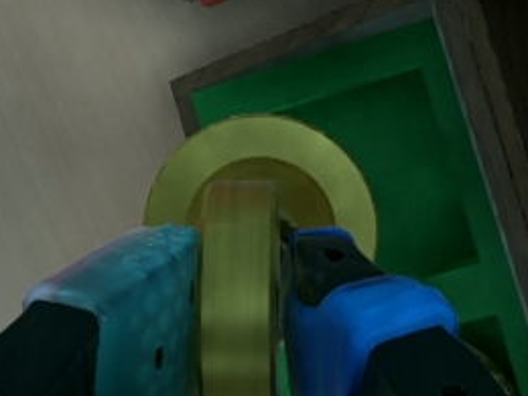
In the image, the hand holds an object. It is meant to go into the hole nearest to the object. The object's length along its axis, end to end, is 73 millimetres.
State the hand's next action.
Tilt the object's rear end 9° left and 3° toward the top of the picture, pivoting on its leading end. Shift the object 0.0121 m right and 0.0038 m toward the top of the picture. Then slide it straight in.
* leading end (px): (261, 227)
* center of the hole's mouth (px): (350, 191)
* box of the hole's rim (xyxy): [224, 62, 481, 318]
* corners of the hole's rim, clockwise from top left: (224, 123), (420, 62), (481, 263), (282, 318)
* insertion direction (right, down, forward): [0.15, -0.01, 0.99]
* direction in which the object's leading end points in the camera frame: [0.00, -0.05, 1.00]
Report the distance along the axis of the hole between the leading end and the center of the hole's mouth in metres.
Can't tell exactly from nearly end-on: probably 0.0260 to 0.0470 m. A look from the side would settle it.
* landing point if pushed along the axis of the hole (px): (294, 209)
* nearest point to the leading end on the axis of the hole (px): (330, 205)
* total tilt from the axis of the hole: 9°
